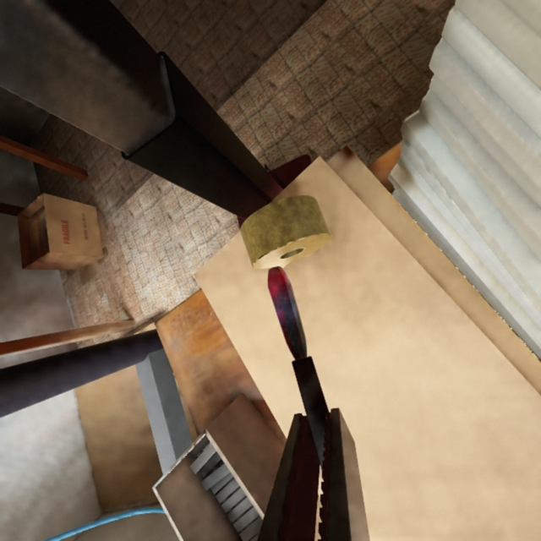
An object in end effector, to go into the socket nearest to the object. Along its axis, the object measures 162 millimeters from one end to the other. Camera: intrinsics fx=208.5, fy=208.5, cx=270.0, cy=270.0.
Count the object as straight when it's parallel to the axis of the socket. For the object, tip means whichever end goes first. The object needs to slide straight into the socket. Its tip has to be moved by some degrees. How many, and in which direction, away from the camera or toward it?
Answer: 10 degrees, toward the camera.
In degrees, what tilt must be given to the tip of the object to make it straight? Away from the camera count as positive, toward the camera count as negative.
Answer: -10°
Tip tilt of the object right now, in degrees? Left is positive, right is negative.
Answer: -3°
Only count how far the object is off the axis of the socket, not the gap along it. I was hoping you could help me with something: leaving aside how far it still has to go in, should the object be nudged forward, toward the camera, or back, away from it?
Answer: back
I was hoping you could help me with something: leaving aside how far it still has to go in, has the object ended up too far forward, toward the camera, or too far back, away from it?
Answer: forward
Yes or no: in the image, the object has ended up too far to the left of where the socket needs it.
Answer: Yes
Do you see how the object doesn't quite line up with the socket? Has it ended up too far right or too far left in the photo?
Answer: It's ended up too far left.
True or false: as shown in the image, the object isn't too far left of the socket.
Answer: False
